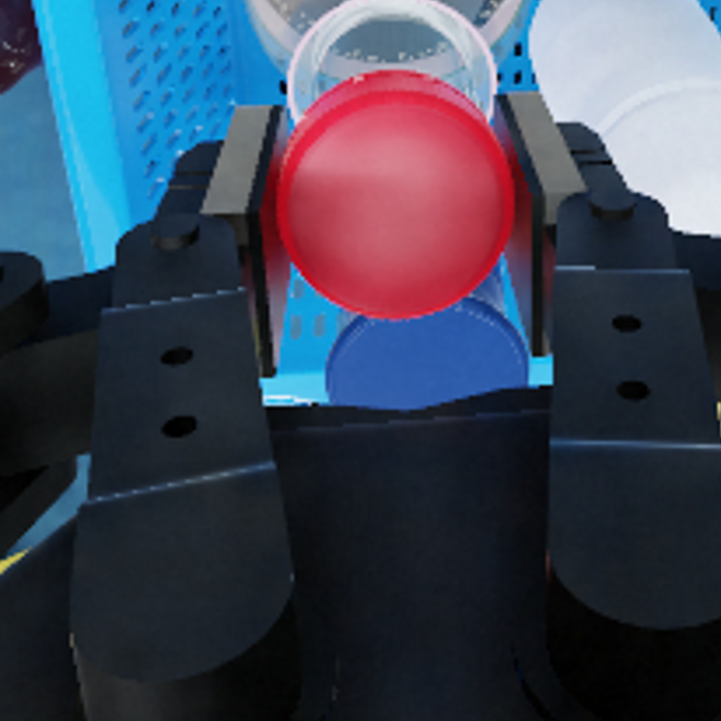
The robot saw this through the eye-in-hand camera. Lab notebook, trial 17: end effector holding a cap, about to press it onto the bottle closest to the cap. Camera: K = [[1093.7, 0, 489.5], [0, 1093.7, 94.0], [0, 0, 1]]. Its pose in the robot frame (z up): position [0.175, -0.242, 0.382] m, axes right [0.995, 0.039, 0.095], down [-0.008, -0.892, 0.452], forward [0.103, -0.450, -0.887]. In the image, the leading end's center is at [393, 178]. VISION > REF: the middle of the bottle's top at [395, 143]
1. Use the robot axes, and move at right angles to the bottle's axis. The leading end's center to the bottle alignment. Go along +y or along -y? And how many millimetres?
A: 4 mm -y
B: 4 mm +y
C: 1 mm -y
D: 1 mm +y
D
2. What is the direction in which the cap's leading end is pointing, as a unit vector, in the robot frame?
[-0.01, -0.30, -0.95]
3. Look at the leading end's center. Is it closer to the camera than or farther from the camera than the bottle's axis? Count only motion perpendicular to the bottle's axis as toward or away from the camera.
Farther
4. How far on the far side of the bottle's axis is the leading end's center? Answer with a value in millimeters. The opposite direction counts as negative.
1
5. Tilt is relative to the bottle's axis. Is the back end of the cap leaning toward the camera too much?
Yes
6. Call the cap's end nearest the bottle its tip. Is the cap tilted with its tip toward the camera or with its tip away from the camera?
It's tilted 18° with its tip away from the camera.
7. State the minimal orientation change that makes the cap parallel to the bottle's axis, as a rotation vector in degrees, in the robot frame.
[18, -1, 0]
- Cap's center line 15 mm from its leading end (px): [397, 206]
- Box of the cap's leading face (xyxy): [282, 69, 503, 283]
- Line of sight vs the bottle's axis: 29°
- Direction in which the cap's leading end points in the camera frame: [-0.11, -0.16, 0.98]
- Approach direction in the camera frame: [-0.10, -0.45, 0.89]
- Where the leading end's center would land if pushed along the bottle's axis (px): [393, 150]
